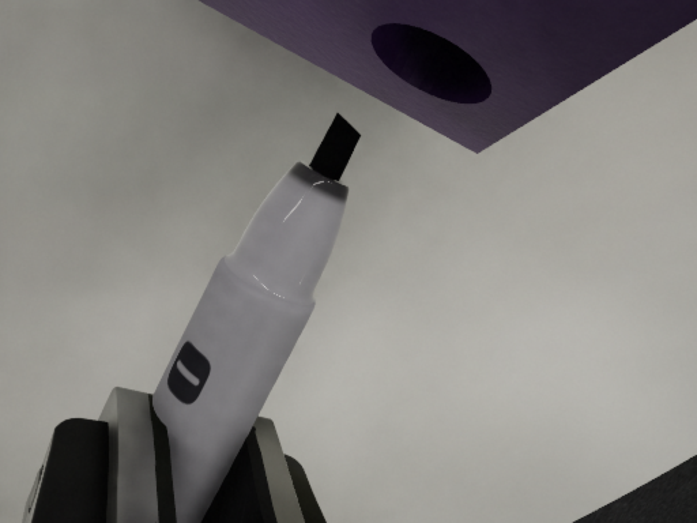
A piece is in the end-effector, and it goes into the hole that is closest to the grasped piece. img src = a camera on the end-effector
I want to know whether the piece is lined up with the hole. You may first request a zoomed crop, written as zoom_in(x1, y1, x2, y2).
zoom_in(200, 0, 600, 400)
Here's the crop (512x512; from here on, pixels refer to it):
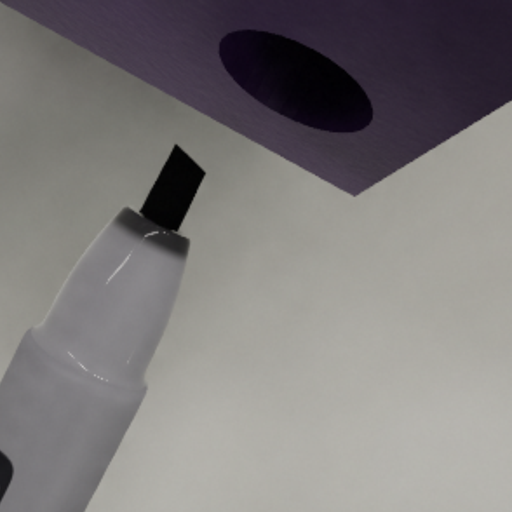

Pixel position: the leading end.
(193, 153)

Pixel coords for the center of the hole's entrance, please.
(294, 85)

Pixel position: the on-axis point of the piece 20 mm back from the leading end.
(114, 308)

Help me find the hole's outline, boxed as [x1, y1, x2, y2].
[218, 29, 372, 132]

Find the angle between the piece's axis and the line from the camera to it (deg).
90 degrees

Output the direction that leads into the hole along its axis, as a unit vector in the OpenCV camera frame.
[0.46, -0.89, 0.06]

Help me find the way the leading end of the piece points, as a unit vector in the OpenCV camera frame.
[0.46, -0.86, -0.21]

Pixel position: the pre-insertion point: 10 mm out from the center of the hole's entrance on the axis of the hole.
(247, 175)

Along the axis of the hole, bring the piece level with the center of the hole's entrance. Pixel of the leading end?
(222, 97)

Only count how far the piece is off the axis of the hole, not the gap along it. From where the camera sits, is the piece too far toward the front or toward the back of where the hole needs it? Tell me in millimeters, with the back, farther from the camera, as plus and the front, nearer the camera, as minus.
+12.0 mm

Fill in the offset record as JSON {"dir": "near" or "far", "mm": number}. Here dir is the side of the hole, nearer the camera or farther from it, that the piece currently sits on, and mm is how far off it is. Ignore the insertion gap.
{"dir": "far", "mm": 12.0}

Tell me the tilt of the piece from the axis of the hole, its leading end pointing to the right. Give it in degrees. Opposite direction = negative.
0

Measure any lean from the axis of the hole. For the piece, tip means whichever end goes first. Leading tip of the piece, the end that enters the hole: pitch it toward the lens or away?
Away

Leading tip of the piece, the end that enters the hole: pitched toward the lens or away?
Toward the lens
